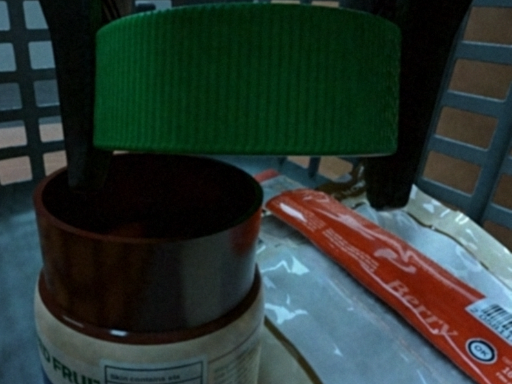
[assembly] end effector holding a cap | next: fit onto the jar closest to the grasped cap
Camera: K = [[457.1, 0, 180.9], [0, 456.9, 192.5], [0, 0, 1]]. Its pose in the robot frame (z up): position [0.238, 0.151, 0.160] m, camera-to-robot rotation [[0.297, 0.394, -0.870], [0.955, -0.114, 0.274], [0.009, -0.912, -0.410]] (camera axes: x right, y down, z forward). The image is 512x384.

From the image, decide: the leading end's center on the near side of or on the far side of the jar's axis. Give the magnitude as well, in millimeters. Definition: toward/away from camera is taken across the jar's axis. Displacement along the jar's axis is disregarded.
near side, 6 mm
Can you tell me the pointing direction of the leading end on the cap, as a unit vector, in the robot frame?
[0.27, -0.09, -0.96]
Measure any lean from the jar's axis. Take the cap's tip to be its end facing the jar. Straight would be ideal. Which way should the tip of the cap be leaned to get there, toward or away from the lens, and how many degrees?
Away from the lens, 16.8°
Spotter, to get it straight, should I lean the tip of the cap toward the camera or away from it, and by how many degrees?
Away from the camera, 16.8°
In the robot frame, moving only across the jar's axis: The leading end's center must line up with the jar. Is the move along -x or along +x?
-x
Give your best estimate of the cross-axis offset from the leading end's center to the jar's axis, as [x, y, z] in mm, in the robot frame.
[-12.5, -18.6, 0.0]
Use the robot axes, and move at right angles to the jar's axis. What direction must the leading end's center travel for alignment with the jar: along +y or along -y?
-y
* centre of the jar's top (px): (150, 185)
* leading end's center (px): (238, 149)
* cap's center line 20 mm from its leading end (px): (241, 62)
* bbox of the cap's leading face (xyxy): [94, 145, 396, 156]
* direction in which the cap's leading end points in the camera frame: [-0.01, 0.99, 0.13]
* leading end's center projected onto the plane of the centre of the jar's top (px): (235, 196)
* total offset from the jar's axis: 22 mm
